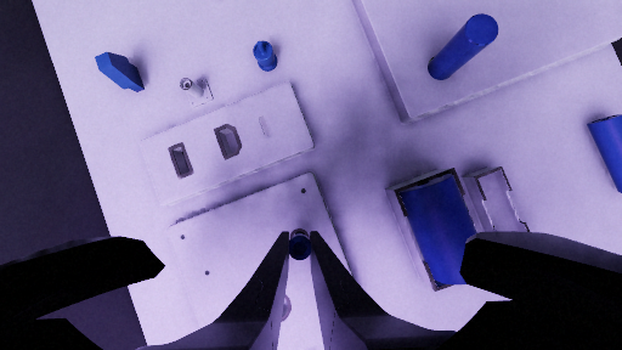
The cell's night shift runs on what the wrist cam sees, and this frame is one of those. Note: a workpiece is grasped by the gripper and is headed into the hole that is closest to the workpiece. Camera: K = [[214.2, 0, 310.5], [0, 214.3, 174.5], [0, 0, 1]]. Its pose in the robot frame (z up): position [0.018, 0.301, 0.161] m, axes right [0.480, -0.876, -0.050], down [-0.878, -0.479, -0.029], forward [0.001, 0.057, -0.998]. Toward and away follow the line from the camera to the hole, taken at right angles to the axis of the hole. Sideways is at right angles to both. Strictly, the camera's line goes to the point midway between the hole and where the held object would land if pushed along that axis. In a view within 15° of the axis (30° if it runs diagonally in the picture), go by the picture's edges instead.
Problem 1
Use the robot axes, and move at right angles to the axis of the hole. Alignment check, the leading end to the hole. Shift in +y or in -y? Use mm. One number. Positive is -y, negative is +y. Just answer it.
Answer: 0
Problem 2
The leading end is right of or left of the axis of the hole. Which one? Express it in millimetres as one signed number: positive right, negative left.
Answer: 0
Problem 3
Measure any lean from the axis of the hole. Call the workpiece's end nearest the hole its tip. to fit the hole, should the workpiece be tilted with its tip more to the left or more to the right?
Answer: right
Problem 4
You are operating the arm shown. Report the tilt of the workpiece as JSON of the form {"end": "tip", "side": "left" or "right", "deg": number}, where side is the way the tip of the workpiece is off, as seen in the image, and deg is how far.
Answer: {"end": "tip", "side": "left", "deg": 3.0}
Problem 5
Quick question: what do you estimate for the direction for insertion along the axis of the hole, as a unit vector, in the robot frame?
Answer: [0.00, 0.00, -1.00]
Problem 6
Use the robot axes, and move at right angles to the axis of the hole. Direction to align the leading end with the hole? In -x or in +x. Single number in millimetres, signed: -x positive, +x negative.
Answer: 1
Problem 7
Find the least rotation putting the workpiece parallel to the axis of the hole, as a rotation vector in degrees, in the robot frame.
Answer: [-2, -8, 0]
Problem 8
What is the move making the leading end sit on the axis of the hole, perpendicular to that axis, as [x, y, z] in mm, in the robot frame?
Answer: [-0.6, 0.1, 0.0]
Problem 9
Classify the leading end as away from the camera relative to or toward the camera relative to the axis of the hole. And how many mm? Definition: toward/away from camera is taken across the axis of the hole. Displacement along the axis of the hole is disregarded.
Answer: toward, 1 mm
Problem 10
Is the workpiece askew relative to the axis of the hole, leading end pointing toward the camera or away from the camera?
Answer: away
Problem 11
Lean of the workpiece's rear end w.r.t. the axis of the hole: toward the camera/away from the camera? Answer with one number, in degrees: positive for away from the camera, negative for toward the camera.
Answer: -7.5
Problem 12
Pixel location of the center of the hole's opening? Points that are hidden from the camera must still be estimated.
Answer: [299, 237]
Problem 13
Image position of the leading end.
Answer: [299, 239]
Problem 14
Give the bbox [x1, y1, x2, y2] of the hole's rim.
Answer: [293, 231, 306, 244]
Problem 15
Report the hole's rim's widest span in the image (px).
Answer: 13 px
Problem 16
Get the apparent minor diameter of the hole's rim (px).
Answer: 13 px
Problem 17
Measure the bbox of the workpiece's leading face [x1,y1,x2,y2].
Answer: [293, 232, 305, 245]
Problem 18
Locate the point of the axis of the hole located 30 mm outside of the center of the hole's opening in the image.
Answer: [293, 252]
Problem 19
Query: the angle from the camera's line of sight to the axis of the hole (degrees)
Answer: 15.8°
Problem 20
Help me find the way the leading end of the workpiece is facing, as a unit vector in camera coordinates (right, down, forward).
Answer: [-0.05, 0.13, 0.99]
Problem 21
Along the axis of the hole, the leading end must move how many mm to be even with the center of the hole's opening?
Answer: Hard to tell from this far: probably 0 to 16 mm. A closer look would settle it.
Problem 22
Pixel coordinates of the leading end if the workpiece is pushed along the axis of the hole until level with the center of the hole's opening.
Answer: [300, 237]
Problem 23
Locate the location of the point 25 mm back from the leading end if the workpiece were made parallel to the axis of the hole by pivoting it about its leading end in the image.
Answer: [294, 251]
